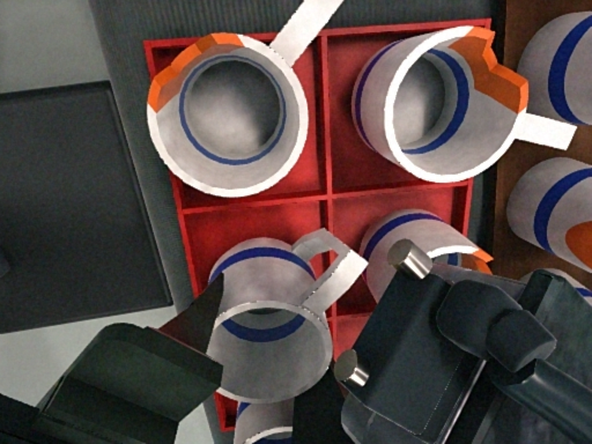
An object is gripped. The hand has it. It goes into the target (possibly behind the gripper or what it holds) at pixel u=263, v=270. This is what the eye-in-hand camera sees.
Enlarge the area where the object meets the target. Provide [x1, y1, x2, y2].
[140, 130, 400, 390]
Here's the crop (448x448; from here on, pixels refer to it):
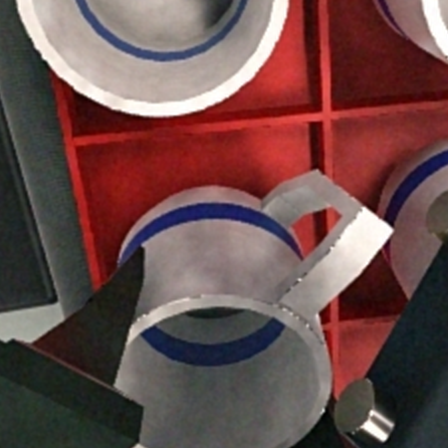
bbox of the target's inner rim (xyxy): [74, 120, 331, 351]
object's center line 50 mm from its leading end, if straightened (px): (217, 354)
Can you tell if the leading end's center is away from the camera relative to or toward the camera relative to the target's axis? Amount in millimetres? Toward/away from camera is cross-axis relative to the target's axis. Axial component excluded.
away, 1 mm
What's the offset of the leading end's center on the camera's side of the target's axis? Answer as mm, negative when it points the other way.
-1
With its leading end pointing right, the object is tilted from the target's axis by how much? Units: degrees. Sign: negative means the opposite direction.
1
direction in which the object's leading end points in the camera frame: [-0.10, -0.43, 0.90]
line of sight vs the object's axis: 34 degrees
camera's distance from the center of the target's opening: 21.1 cm
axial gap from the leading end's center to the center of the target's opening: 5 mm
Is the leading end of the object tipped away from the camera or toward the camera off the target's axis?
toward
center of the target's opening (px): (213, 242)
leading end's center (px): (211, 252)
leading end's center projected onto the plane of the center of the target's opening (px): (211, 244)
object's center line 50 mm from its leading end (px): (215, 366)
